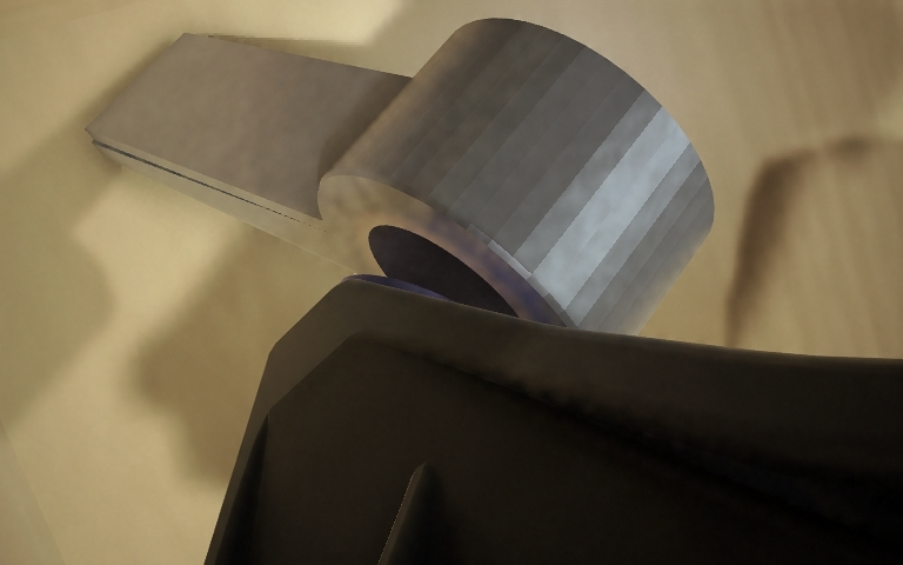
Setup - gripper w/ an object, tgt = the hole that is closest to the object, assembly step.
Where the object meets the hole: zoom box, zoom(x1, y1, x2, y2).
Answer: zoom(290, 100, 630, 440)
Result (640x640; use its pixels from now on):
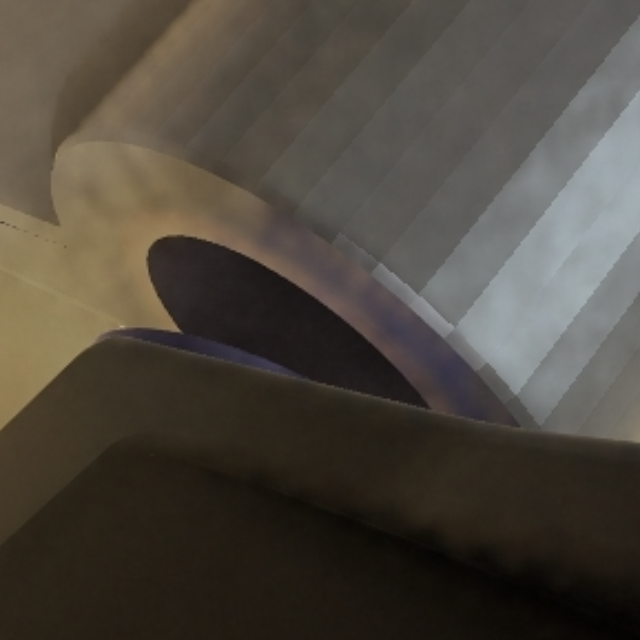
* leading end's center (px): (252, 416)
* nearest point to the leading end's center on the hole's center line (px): (249, 433)
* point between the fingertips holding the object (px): (207, 483)
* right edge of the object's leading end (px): (411, 489)
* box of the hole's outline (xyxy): [147, 235, 459, 497]
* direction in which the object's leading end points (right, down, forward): [0.37, -0.86, 0.35]
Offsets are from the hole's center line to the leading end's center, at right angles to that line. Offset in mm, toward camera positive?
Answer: 2.7 mm
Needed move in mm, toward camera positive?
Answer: -2.7 mm
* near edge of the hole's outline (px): (342, 318)
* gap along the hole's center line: 4.4 mm
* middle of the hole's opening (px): (299, 371)
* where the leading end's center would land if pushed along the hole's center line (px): (303, 353)
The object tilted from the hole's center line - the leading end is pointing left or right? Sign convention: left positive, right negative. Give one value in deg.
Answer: 15.0
